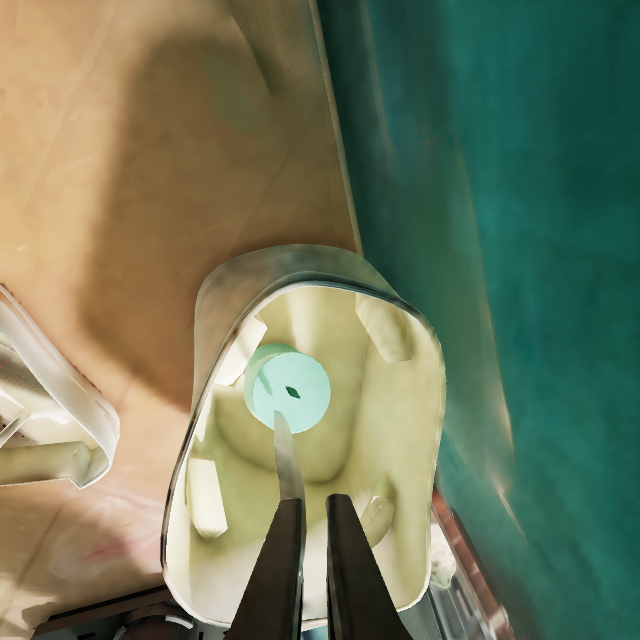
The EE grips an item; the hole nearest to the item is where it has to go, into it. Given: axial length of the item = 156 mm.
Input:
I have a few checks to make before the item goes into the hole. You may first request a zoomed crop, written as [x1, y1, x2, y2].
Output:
[210, 370, 310, 470]
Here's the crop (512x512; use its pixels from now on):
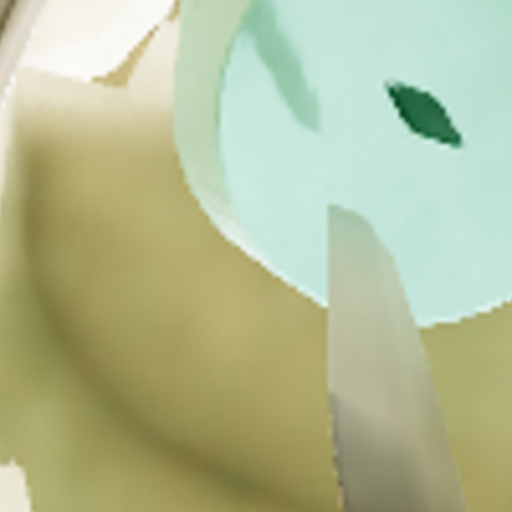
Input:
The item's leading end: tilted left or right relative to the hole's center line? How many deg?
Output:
Right, 12°
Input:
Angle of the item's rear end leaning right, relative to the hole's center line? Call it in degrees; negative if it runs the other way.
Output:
-12
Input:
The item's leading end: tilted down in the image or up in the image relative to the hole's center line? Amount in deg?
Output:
Up, 3°
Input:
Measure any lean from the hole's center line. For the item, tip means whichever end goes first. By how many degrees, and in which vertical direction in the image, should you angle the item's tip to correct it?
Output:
3° down
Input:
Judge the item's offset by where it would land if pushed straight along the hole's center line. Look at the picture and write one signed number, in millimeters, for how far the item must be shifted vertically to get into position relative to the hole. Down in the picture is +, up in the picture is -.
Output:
-10.9 mm
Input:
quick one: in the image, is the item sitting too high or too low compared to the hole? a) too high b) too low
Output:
b
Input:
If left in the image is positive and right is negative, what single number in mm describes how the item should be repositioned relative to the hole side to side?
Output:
-8.6 mm
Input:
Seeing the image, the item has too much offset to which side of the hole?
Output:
The left
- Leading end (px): x=358, y=223
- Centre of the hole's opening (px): x=423, y=113
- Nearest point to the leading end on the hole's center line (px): x=438, y=117
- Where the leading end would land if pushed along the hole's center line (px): x=345, y=216
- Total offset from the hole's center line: 13.9 mm
